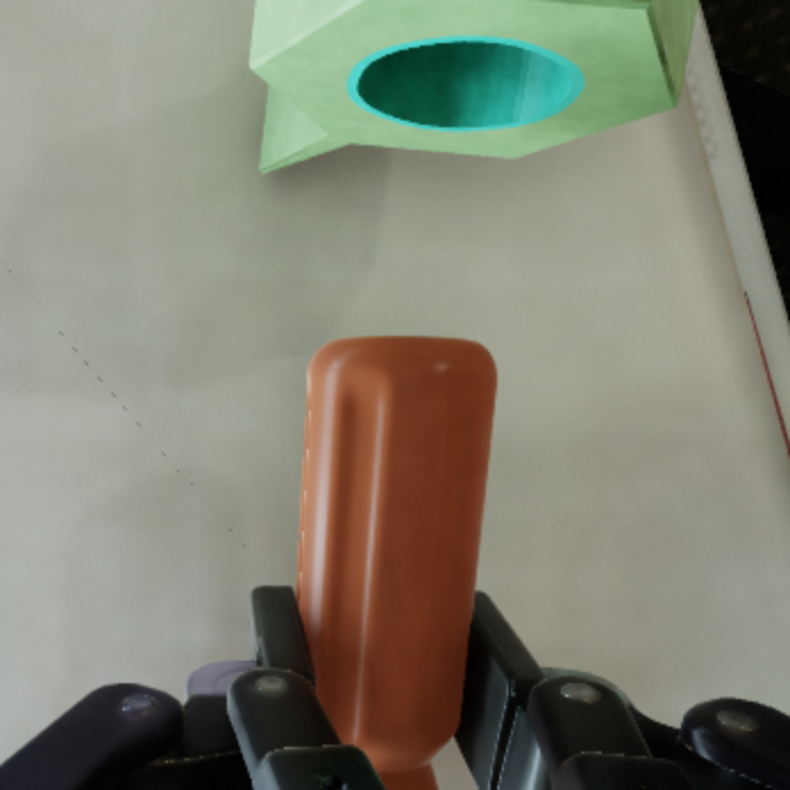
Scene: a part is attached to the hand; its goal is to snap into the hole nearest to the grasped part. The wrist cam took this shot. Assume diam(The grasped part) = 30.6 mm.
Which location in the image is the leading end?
[402, 341]
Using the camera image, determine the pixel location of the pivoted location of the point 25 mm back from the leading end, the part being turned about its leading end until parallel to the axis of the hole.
[379, 496]
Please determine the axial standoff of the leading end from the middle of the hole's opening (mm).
37.5 mm
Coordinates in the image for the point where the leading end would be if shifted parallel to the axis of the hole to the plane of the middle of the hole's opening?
[439, 90]
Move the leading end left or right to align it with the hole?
Right
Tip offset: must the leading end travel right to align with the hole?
Yes
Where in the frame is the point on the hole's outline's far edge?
[454, 127]
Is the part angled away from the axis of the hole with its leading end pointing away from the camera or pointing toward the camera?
Toward
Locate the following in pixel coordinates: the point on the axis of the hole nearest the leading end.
[422, 342]
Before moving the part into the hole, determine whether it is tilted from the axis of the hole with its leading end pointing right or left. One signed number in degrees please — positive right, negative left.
-3.9
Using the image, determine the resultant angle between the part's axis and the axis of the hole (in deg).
5.1 deg
